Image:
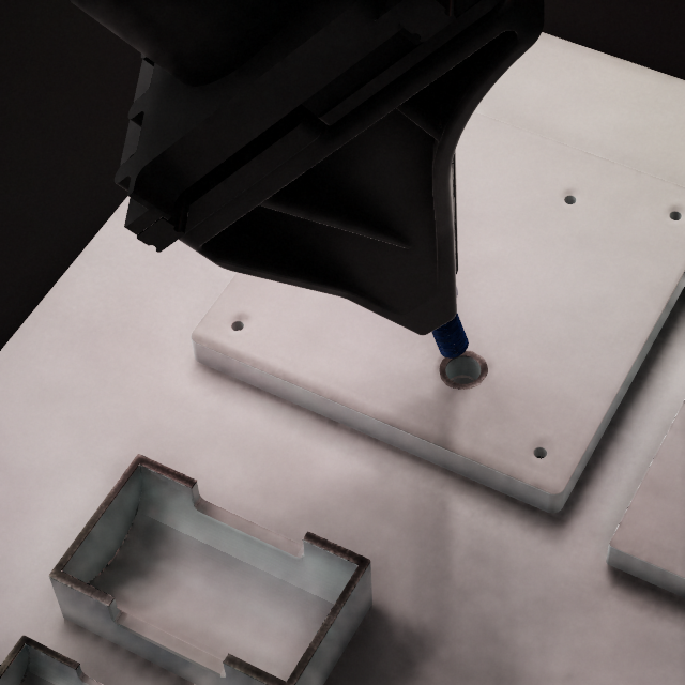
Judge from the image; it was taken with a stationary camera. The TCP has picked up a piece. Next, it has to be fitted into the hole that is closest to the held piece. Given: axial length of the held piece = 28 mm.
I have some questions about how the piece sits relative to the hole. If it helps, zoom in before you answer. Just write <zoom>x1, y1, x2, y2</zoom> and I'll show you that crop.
<zoom>420, 300, 530, 410</zoom>
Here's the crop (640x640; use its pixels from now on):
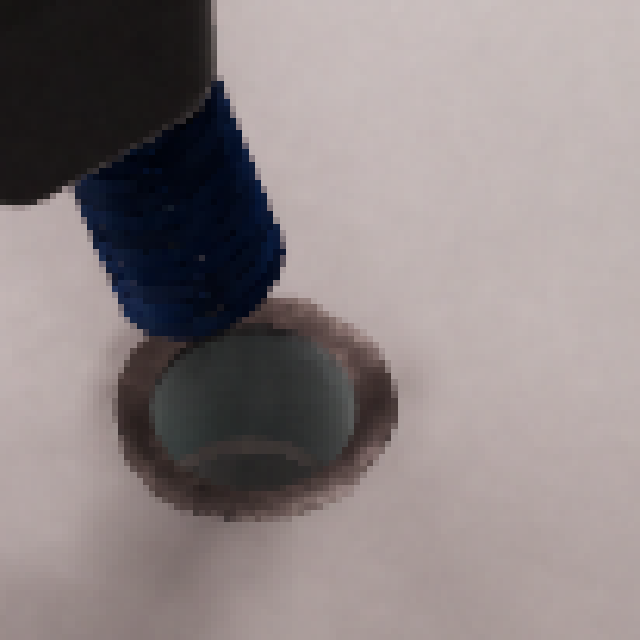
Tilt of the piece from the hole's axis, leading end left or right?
right
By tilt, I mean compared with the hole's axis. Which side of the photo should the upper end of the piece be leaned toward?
The right.
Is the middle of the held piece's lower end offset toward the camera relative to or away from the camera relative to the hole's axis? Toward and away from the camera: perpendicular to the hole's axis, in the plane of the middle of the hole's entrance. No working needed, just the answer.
away
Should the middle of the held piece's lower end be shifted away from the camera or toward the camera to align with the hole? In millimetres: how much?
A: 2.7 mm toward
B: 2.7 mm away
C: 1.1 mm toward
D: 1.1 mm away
A
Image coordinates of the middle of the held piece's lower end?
(202, 273)
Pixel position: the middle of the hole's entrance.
(253, 407)
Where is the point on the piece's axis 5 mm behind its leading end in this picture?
(173, 204)
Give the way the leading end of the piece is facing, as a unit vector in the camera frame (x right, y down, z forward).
[0.30, 0.62, 0.72]
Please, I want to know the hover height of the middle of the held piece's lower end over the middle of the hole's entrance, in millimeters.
6.5 mm
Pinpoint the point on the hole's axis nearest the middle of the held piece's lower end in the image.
(256, 322)
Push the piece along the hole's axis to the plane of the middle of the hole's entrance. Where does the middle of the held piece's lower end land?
(200, 358)
